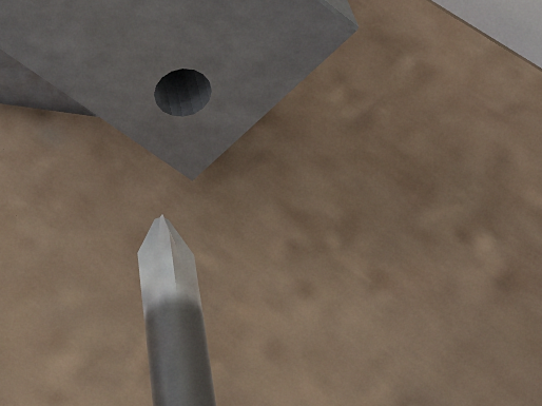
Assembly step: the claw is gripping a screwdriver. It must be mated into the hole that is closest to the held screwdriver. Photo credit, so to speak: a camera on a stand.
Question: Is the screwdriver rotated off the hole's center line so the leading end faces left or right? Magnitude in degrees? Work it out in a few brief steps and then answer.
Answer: Leading end at x=161, y=219
20 mm back along its center line: x=179, y=370
If it were straight, that would be at x=187, y=363
The difference has a component of 9.4 px left
At about 11.57 px/mm, that's 9.4 / 11.57 = 0.8 mm
Its rear end leans asin(0.8 / 20) = 2° that way, so its leading end points right
Answer: 2° right

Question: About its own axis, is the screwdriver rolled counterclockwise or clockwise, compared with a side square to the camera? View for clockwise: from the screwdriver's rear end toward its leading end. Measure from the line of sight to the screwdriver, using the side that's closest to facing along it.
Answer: counterclockwise

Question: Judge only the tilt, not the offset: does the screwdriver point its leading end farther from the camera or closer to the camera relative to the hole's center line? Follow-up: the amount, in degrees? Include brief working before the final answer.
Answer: If it were straight, the screwdriver would be seen about 39° from end-on
It's seen about 41° from end-on
Its rear end leans 41 - 39 = 2° farther from the camera, so its leading end points closer to the camera
Answer: 2° closer

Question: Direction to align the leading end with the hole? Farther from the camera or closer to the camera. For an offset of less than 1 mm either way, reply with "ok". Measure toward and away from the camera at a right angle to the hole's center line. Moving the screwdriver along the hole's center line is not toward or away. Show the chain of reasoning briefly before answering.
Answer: Leading end at x=161, y=219, hole at x=182, y=92
Gap along the axis ≈ 27.0 mm
Pushed straight in, it lands at x=134, y=69
Its miss has a component of 33.0 px closer to the camera
Scale that way ≈ 7.37 px/mm
Offset = 33.0 / 7.37 = 4.5 mm
Answer: farther
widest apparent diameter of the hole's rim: 58 px
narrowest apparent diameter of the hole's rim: 47 px
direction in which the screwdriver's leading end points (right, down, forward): [-0.01, -0.59, 0.81]
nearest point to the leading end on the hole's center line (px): x=217, y=244
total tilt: 3°
